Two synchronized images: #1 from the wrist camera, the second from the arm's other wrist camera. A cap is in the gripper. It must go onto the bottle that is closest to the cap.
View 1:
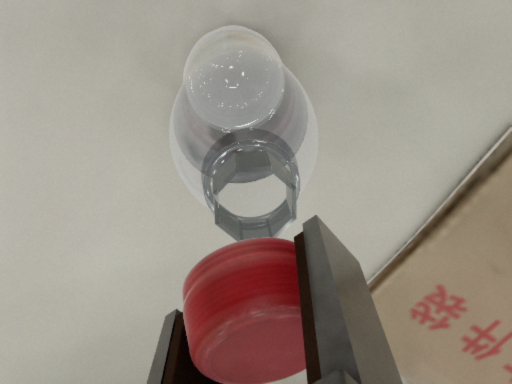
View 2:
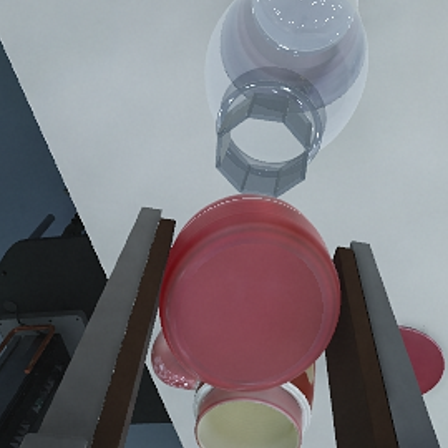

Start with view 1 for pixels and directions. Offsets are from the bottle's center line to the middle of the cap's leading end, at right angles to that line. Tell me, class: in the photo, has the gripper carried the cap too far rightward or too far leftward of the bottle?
It has carried it too far leftward.
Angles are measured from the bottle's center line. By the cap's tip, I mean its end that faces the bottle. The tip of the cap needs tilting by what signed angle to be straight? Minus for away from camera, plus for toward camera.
-22°
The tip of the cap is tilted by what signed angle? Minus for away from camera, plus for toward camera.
+22°
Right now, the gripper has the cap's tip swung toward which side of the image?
Left
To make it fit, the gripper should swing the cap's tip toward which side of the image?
Right
